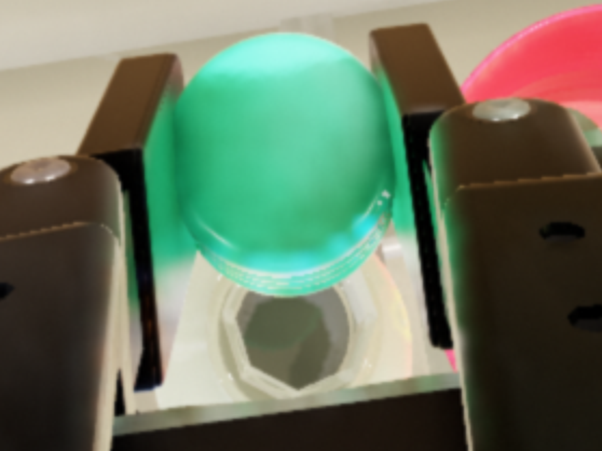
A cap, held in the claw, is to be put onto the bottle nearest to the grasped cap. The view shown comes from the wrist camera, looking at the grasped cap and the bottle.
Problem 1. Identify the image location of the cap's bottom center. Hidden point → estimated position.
(288, 181)
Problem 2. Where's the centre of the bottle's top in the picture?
(300, 314)
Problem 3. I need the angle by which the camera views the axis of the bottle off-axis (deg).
6 degrees
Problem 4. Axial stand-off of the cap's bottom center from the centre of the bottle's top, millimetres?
Hard to tell from nearly end-on: probably 11 to 28 mm. A side view would help.
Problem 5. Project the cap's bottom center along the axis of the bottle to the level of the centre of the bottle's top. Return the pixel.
(282, 213)
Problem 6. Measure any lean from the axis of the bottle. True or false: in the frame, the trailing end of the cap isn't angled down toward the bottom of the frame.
True
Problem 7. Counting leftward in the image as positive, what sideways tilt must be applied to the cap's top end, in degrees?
-5°
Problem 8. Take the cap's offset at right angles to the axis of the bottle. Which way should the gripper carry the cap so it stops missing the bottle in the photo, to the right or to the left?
It should carry it to the right.
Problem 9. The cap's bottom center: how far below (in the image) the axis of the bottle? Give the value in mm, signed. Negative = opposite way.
-12.5
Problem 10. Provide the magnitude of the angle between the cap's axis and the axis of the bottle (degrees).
6 degrees
